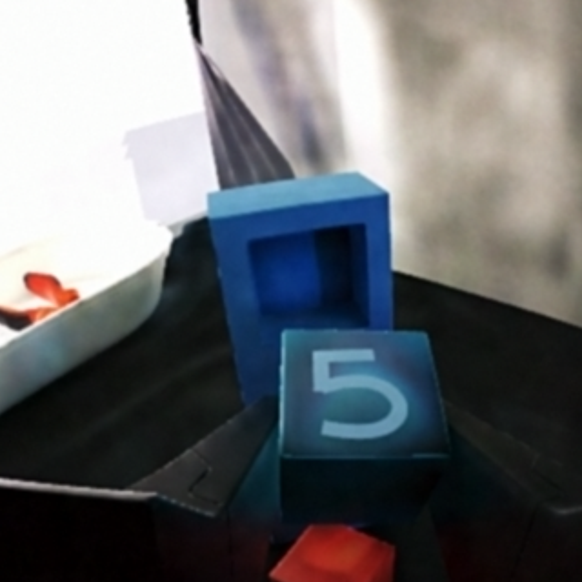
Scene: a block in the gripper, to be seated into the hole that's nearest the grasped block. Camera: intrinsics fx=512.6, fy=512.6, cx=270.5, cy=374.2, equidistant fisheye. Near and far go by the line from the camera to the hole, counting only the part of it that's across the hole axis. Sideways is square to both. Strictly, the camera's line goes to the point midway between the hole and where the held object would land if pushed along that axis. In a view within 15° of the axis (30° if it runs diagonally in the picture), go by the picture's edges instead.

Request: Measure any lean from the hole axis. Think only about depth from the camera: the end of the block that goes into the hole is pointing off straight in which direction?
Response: Toward the camera
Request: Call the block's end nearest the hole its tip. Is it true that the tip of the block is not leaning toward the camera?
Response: No
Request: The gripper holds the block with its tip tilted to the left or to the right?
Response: The tip is tilted to the right.
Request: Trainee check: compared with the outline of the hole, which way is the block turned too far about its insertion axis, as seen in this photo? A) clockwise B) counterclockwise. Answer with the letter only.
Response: A
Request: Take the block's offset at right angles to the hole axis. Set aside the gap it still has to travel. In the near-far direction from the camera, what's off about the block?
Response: It's too far from the camera.
